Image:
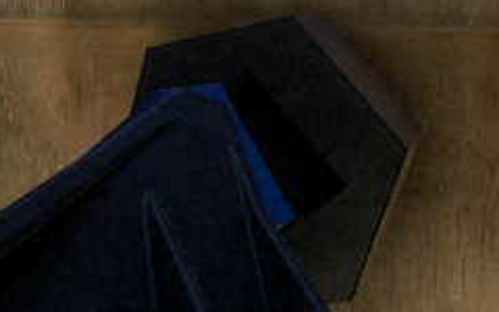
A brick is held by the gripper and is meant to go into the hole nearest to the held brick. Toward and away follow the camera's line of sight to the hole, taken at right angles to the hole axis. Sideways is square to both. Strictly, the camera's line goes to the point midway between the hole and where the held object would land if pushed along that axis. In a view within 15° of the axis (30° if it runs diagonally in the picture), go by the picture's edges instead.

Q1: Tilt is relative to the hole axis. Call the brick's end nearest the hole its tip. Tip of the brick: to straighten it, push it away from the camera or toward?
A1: Away
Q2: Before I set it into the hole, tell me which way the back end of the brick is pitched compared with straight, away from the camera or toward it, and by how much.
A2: Away from the camera by 8°
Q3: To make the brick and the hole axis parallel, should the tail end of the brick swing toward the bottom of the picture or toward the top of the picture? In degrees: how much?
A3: 8° down
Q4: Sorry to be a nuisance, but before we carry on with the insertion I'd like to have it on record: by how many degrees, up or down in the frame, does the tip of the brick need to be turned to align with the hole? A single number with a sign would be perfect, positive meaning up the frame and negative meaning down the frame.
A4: +8°
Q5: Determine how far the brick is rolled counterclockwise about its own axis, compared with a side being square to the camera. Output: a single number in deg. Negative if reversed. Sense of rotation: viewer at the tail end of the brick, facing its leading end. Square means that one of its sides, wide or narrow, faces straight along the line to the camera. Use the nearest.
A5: 13
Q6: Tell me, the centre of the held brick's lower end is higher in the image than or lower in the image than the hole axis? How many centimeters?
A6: 0.2 cm higher
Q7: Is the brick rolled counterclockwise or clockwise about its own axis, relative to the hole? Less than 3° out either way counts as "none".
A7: clockwise
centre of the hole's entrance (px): (244, 171)
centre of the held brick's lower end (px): (205, 183)
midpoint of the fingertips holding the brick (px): (146, 143)
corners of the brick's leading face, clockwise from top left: (128, 154), (220, 81), (296, 218), (191, 279)
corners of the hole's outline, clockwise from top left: (152, 158), (248, 67), (347, 186), (240, 269)
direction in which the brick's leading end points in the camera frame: [0.56, -0.10, 0.82]
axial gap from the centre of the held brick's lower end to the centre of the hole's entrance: 2.1 cm
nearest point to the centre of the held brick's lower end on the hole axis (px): (207, 194)
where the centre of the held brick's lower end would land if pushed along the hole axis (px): (242, 161)
